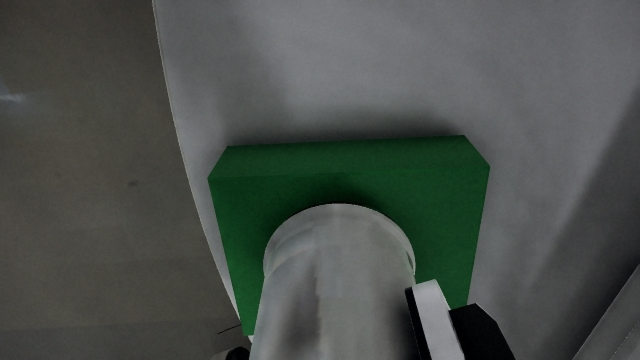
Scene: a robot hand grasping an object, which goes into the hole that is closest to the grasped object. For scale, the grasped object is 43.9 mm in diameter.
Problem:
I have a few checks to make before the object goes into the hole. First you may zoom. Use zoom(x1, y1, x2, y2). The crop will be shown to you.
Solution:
zoom(190, 30, 520, 360)
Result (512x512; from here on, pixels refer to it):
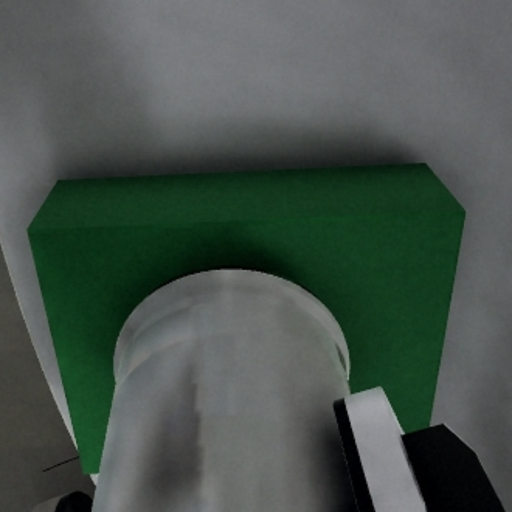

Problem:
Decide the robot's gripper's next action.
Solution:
Shift the object 6 mm away from the camera. Then push it straight in.

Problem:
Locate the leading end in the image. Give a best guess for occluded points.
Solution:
[230, 363]

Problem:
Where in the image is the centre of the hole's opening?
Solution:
[230, 359]

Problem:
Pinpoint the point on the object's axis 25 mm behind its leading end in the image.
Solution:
[232, 474]

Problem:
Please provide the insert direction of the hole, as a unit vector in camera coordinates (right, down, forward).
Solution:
[0.03, -0.47, 0.88]

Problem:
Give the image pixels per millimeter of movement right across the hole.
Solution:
4.8

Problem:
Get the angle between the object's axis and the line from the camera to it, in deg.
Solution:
42 degrees

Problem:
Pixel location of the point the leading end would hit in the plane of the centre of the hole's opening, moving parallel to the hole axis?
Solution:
[229, 336]

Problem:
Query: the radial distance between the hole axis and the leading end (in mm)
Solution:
6 mm
